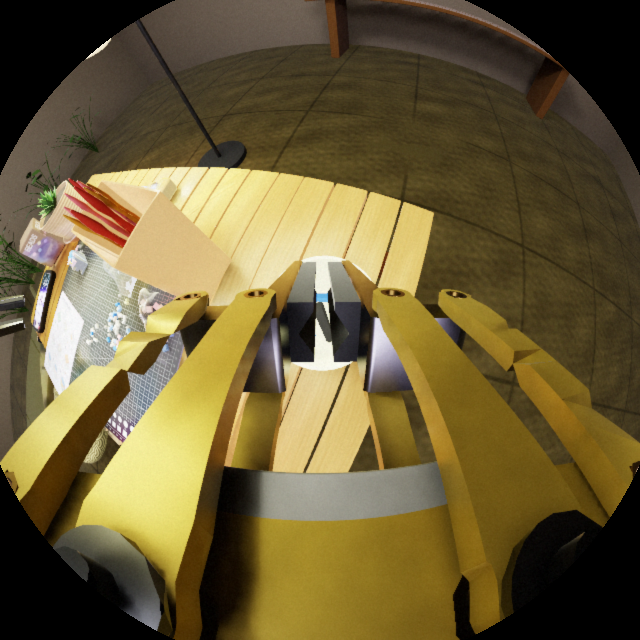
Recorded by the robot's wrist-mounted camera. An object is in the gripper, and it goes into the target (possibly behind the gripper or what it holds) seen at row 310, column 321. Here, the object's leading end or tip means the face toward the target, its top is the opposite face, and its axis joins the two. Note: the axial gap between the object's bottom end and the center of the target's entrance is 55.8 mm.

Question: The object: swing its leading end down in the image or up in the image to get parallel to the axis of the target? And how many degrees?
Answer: Hard to tell from this view: somewhere between 22° up and 15° down. A closer look or another angle would help.
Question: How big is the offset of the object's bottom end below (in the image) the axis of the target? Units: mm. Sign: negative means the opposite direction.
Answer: 5
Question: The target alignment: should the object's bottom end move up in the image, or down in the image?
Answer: Up
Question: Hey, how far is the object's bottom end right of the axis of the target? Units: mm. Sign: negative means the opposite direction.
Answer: 6
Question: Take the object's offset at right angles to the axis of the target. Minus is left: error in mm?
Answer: 6 mm
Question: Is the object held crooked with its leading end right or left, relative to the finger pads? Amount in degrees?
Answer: 0°
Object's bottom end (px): x=322, y=298
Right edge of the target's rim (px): x=377, y=309
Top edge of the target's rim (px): x=321, y=258
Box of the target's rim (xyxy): [268, 259, 377, 366]
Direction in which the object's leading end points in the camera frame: [0.01, 0.18, 0.98]
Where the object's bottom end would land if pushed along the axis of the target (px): x=328, y=316
